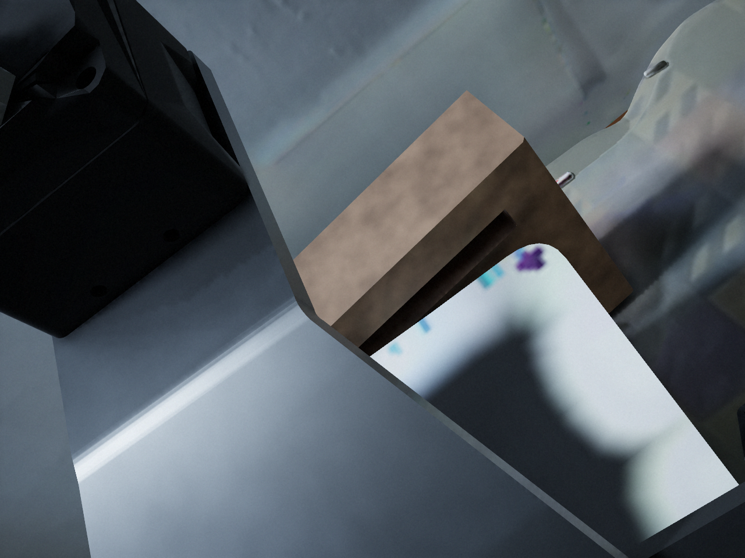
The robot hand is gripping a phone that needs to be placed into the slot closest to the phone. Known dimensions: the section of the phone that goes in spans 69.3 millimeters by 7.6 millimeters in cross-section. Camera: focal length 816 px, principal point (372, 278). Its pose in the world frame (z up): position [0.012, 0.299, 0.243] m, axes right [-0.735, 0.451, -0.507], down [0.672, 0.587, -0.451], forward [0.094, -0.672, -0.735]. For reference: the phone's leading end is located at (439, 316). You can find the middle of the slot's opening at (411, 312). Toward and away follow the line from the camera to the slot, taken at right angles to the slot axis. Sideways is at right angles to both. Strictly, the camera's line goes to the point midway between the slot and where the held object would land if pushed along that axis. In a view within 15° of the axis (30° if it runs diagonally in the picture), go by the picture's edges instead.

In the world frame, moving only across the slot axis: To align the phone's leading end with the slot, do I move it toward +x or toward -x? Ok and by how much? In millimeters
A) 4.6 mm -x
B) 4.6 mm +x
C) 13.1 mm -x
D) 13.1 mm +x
B
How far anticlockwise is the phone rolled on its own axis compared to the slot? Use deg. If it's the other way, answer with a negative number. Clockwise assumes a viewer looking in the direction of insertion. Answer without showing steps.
-1.0
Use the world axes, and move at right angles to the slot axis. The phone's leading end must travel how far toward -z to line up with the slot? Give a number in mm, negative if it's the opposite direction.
-4.5
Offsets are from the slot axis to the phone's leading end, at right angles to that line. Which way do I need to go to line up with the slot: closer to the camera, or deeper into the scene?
Closer to the camera.
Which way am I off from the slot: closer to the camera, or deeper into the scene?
Deeper into the scene.
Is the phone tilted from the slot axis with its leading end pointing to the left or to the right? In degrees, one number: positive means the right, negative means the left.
8.7
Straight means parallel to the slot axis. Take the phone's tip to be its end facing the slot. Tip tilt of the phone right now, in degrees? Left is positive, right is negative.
-8.7°
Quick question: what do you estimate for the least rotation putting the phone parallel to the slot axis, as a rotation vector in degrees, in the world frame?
[-3, 0, 8]
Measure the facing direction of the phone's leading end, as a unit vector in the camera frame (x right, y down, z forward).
[-0.31, -0.66, 0.68]
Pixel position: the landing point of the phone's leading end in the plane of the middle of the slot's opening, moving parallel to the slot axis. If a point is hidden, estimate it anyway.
(432, 307)
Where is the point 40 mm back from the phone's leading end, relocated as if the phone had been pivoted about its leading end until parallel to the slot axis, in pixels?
(529, 425)
